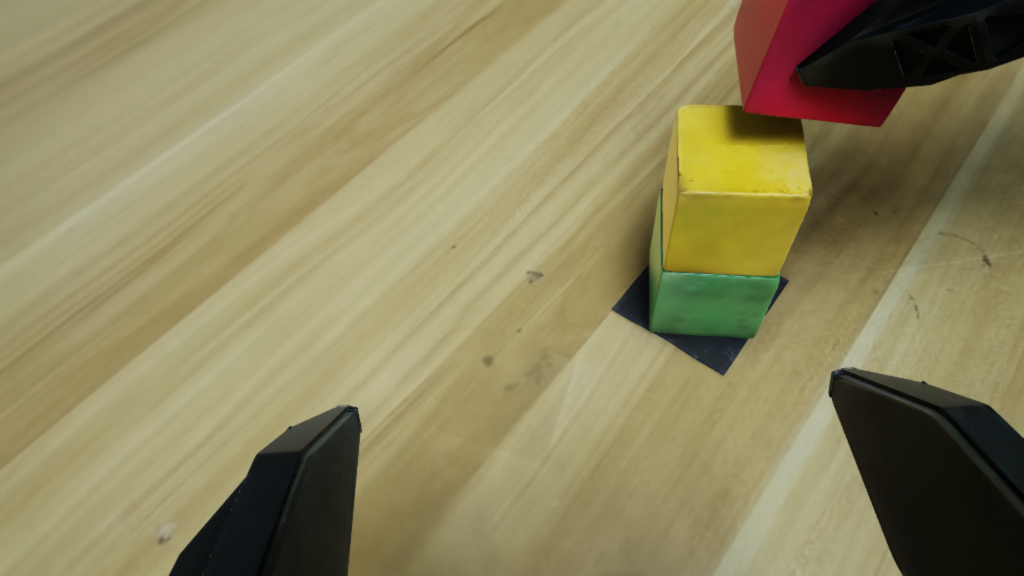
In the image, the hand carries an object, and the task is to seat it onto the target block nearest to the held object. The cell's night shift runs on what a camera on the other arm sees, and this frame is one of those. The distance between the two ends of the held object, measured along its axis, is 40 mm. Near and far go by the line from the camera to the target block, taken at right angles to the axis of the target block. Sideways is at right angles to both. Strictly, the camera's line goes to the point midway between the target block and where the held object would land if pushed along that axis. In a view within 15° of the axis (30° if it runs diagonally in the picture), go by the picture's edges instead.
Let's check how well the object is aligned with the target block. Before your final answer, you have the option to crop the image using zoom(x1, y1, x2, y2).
zoom(590, 0, 990, 400)
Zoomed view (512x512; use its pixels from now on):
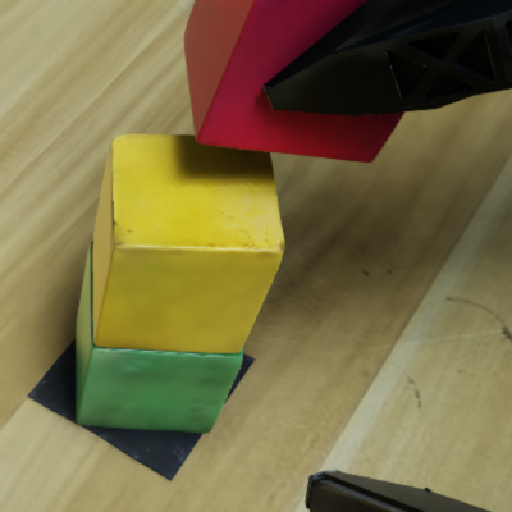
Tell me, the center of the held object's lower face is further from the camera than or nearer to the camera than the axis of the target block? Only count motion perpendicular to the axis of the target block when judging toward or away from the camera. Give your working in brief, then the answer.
Leading end at [271, 97], target block at [194, 188]
Gap along the axis ≈ 12.9 mm
Pushed straight on, it lands at [256, 140]
Its miss has a component of 60.2 px further from the camera
Scale that way ≈ 2.84 px/mm
Offset = 60.2 / 2.84 = 21.2 mm
So: Further
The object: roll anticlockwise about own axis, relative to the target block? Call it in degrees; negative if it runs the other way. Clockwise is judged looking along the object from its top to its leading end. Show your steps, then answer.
Across its leading end, its midline runs from [187, 88] to [355, 106]
Matched to the target block, that would run from [187, 88] to [355, 106]
So it's rolled about 0°
So: 0
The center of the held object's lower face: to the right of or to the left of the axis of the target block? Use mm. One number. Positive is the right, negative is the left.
10.4
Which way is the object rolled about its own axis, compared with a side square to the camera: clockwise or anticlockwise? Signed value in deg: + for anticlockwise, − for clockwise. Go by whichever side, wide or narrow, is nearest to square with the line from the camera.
23
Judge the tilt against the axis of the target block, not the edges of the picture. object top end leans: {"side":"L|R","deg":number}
{"side":"R","deg":6}
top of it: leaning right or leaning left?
right
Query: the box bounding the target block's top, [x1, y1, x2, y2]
[108, 130, 290, 252]
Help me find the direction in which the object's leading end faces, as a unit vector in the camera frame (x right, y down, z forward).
[-0.05, 0.56, 0.82]
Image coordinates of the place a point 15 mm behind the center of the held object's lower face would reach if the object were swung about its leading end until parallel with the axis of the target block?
[290, 42]
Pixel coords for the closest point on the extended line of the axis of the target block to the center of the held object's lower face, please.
[206, 145]
